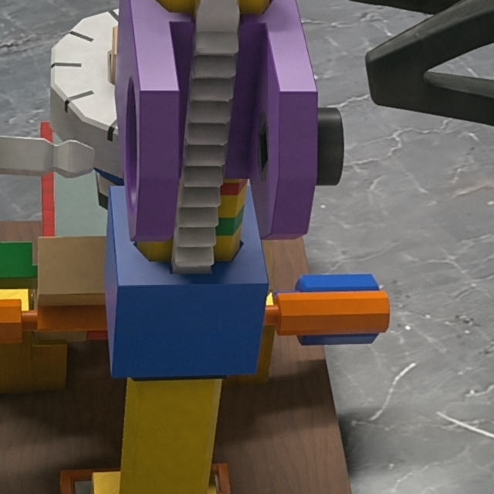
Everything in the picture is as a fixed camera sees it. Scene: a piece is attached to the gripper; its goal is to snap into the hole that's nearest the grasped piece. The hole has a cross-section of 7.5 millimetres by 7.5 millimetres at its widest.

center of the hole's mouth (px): (263, 146)
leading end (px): (93, 160)
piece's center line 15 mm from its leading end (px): (20, 156)
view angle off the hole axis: 80.9°
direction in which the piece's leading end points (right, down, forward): [0.97, 0.05, 0.24]
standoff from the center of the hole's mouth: 35.7 mm
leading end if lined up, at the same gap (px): (94, 146)
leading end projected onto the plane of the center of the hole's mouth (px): (260, 160)
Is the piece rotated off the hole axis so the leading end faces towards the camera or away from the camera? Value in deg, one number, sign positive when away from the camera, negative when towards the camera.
0.3
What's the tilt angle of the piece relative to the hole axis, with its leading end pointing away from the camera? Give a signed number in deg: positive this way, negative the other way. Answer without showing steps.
0.3
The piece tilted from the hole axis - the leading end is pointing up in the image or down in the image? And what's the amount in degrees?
down, 3.7°
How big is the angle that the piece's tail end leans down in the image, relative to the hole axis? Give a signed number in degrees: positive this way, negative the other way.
-3.7
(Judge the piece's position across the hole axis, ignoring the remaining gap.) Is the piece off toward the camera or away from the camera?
away from the camera
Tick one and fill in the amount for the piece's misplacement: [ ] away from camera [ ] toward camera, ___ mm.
Away from camera, 4.0 mm
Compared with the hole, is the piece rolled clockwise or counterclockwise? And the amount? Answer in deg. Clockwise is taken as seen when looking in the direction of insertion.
clockwise, 8.6°
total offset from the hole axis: 4.9 mm
